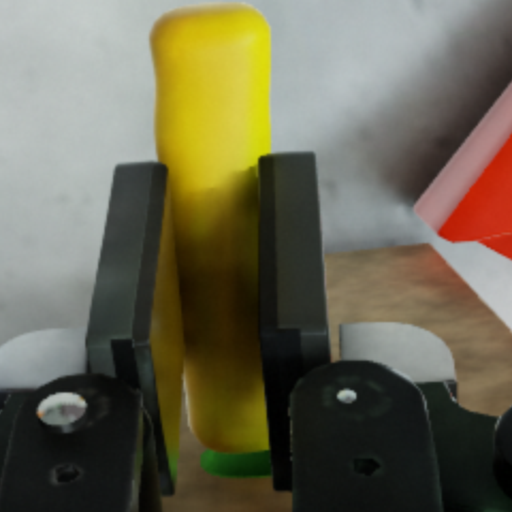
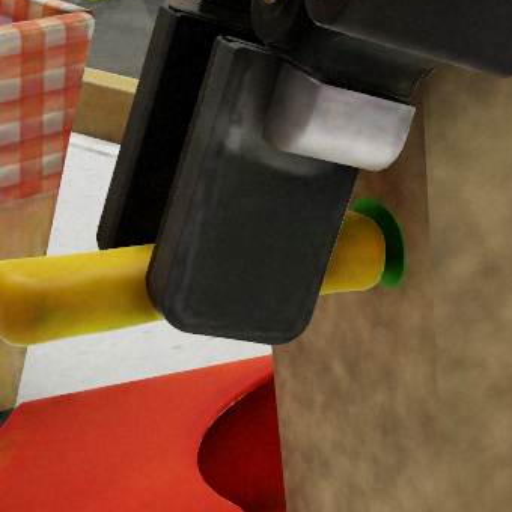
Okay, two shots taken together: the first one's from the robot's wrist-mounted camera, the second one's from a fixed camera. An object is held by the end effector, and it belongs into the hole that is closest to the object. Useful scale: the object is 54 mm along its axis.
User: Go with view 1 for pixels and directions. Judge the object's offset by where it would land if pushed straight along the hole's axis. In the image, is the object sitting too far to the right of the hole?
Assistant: No

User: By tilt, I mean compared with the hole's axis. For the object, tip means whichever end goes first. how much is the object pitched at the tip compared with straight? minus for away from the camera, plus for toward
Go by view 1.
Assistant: -3°
